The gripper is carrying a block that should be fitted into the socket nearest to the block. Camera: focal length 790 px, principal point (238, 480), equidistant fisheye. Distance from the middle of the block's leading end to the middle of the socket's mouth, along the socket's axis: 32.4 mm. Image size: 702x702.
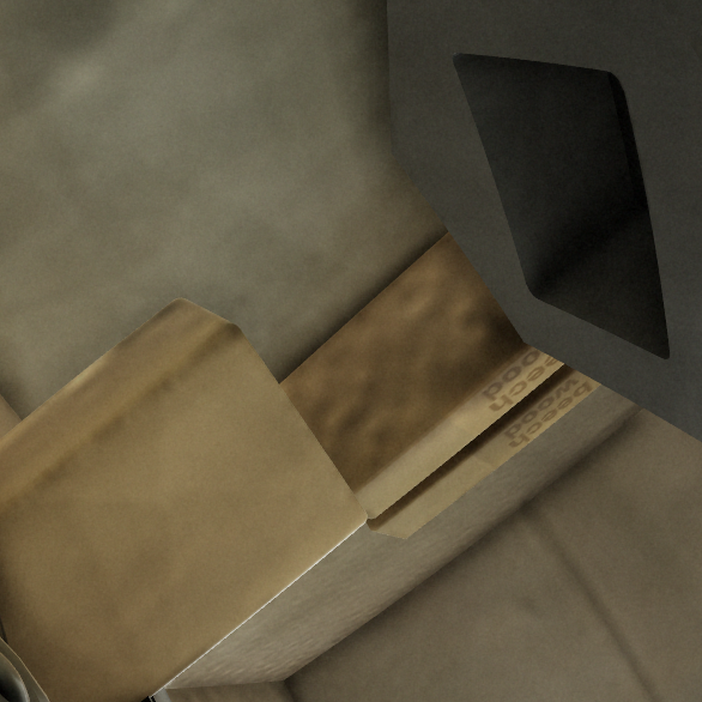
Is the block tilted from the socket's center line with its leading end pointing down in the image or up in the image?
up
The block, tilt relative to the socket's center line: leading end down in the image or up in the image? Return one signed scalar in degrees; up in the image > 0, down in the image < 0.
2
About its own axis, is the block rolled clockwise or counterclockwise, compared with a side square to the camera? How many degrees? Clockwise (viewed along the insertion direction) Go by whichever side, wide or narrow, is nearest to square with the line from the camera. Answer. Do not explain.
clockwise, 30°
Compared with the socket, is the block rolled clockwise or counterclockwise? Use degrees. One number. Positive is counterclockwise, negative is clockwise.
8
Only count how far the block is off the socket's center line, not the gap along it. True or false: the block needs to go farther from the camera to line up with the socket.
False
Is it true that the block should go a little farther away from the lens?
No
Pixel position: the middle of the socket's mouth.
(567, 205)
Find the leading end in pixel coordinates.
(276, 404)
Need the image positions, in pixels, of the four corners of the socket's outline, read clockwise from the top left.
(446, 50), (619, 73), (671, 364), (529, 294)
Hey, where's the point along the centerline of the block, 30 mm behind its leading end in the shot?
(37, 608)
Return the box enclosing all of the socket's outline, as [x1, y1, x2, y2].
[446, 50, 671, 364]
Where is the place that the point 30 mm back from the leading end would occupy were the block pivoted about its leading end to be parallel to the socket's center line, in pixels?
(31, 601)
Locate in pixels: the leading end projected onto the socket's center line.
(306, 412)
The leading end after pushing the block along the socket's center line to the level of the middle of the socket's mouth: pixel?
(512, 220)
